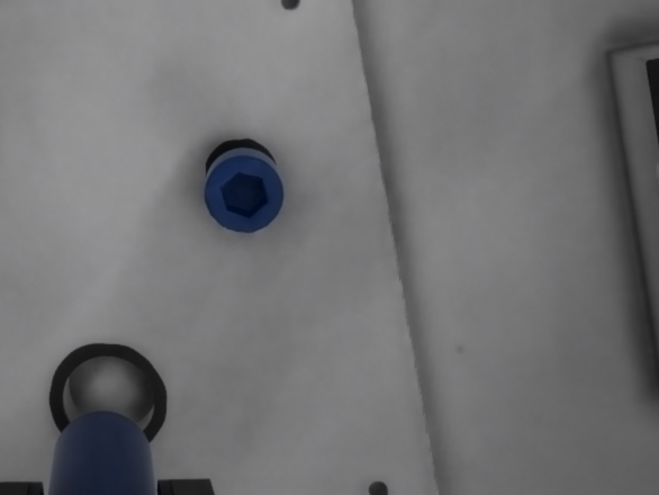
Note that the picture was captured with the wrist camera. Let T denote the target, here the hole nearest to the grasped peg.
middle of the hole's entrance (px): (108, 401)
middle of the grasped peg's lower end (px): (102, 459)
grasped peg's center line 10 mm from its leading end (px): (102, 482)
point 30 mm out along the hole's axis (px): (86, 473)
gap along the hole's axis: 25 mm
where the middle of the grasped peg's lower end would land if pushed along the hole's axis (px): (118, 401)

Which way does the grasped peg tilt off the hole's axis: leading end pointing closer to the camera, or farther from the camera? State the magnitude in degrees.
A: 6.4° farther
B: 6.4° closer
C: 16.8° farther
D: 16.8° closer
A

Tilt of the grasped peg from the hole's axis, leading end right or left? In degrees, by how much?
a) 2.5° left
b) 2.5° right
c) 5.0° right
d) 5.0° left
d

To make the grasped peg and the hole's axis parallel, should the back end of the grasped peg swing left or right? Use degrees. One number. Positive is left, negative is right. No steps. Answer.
5.0
